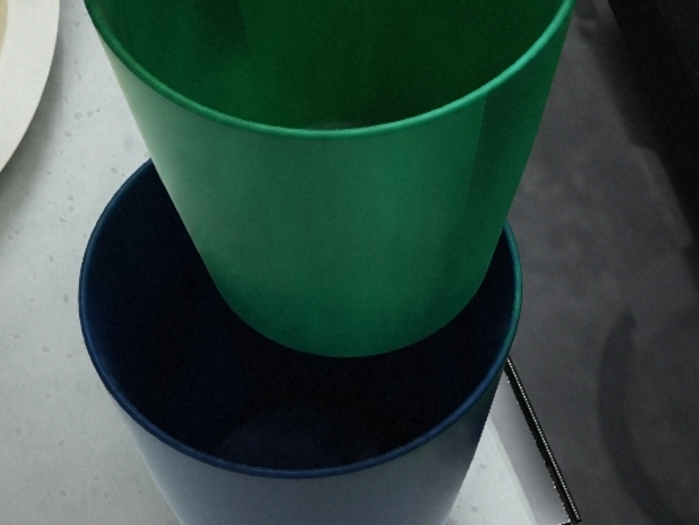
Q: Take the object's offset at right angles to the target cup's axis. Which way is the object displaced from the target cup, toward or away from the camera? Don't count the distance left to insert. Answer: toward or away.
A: away
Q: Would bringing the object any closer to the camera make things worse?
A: No
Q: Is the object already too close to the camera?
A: No
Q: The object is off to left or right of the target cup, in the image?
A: Right
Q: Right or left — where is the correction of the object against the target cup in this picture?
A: Left
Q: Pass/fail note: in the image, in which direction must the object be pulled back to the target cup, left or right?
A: Left
